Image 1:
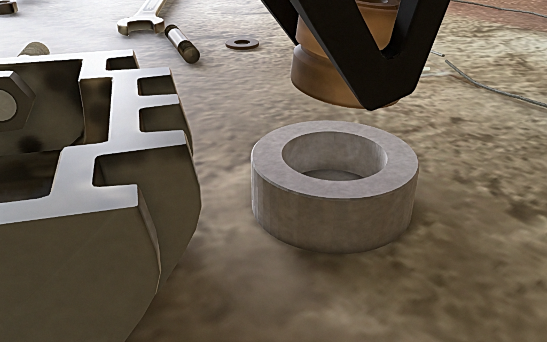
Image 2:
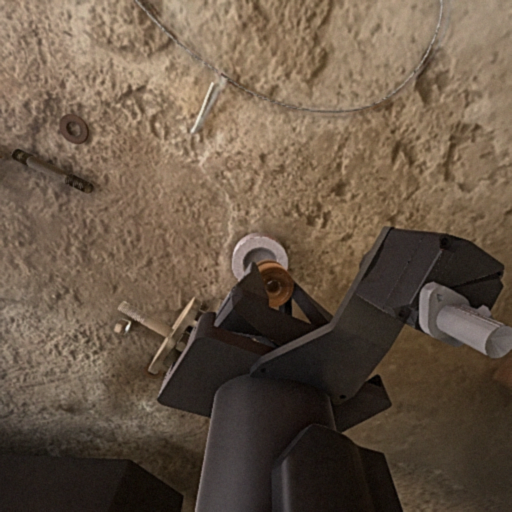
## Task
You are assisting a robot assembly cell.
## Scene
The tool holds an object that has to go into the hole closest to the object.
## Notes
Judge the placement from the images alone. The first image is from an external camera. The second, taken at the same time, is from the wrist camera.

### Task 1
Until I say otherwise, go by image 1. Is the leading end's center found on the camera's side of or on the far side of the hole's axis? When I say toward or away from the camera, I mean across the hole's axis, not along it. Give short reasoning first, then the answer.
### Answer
Image 1: leading end at [344, 87], hole at [334, 153]
Image 2: leading end at [266, 277], hole at [260, 264]
Let g be the gap along the axis, d the offset away from image 1's camera, and s the offset to the right in image 1
s ≈ 1.9 mm
In image 1 it looks 19.8 mm out along the axis: 0.89 g + 0.46 d = 19.8
In image 2 it looks 12.1 mm out along the axis: 0.34 g - 0.87 d - 0.37 s = 12.1
Solving: g = 24.8 mm, d = -5.0 mm
=> camera's side
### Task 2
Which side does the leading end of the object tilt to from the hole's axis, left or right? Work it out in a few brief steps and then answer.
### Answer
Leading end at [344, 87]
20 mm back along its center line: [359, 20]
If it were straight, that would be at [350, 19]
The difference has a component of 9.0 px right
At about 3.64 px/mm, that's 9.0 / 3.64 = 2.5 mm
Its back end leans asin(2.5 / 20) = 7° that way, so its leading end points left
=> left
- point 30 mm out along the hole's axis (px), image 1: [340, 65]
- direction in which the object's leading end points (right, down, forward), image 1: [-0.13, 0.86, 0.50]
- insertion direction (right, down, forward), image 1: [0.00, 0.87, 0.50]
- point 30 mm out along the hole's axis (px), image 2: [262, 276]
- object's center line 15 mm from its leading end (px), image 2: [270, 283]
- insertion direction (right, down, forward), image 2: [-0.04, -0.30, 0.95]
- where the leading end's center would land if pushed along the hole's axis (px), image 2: [264, 267]
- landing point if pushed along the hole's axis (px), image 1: [339, 161]
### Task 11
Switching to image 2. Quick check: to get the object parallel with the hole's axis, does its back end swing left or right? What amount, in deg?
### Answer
6 deg left
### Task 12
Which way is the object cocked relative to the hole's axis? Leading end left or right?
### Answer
left
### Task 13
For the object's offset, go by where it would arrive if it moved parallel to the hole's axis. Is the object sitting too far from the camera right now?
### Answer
Yes
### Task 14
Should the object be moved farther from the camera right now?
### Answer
No
